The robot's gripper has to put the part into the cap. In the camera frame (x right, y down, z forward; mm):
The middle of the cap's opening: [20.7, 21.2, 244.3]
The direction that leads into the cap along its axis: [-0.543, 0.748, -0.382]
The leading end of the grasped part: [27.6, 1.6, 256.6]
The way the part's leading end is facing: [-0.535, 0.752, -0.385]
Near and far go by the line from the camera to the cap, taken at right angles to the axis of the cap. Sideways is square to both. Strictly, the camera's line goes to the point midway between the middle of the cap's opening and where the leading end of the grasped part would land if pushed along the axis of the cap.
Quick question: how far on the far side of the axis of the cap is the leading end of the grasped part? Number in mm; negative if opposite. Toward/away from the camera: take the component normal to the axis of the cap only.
3.0
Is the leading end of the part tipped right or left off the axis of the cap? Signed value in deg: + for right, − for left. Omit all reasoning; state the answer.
1
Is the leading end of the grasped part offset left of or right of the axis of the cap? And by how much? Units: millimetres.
left, 6.3 mm
